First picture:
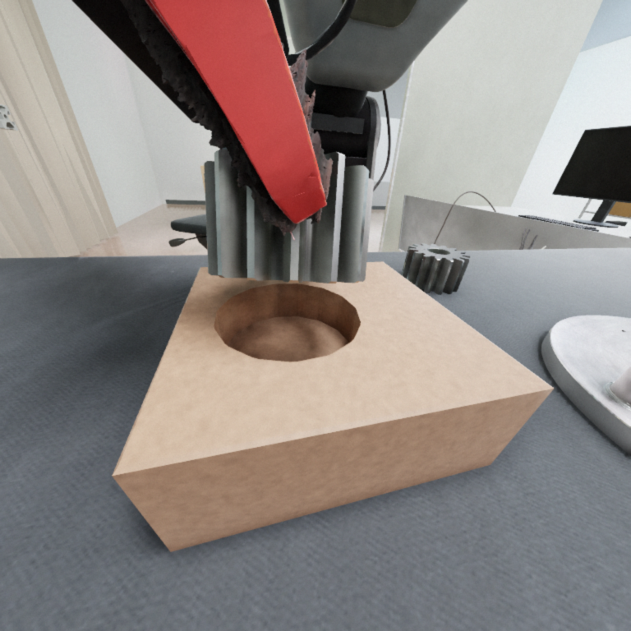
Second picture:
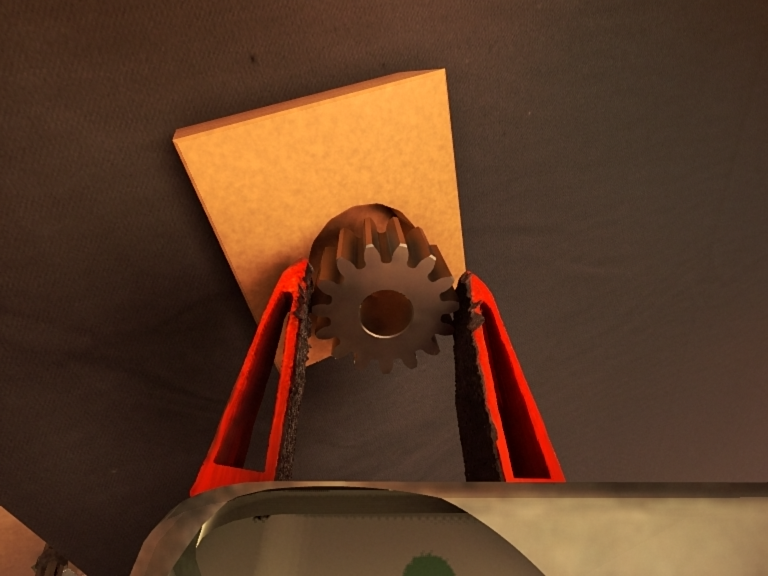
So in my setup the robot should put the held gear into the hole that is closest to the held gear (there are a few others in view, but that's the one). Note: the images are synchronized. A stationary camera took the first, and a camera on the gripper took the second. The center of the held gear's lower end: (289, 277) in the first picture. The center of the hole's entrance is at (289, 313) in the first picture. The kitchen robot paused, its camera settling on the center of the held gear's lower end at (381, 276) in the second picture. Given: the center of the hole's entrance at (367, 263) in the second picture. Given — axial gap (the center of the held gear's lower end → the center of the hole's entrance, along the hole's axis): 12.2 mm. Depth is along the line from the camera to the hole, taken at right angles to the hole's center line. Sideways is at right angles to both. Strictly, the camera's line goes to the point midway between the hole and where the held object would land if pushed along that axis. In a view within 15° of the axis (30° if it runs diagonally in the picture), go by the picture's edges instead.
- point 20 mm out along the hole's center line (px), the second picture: (390, 286)
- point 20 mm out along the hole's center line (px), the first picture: (289, 250)
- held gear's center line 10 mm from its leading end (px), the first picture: (290, 240)
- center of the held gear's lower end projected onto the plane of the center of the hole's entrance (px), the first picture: (289, 313)
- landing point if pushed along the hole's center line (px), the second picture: (368, 263)

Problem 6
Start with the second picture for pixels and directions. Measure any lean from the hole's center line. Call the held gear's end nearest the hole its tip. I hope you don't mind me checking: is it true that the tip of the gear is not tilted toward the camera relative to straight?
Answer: Yes

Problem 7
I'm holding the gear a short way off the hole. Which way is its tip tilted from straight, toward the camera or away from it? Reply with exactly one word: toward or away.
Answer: away

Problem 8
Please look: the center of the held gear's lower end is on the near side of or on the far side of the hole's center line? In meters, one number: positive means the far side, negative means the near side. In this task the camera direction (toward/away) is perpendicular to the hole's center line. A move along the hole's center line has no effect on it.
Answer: +0.0002

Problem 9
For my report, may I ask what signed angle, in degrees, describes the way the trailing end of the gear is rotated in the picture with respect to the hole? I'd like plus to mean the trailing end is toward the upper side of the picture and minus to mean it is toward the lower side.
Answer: -15.2°

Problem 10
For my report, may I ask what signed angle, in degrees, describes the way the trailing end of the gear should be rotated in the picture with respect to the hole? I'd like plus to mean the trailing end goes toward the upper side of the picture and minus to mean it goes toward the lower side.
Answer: +15.2°
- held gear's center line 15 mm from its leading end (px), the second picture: (384, 297)
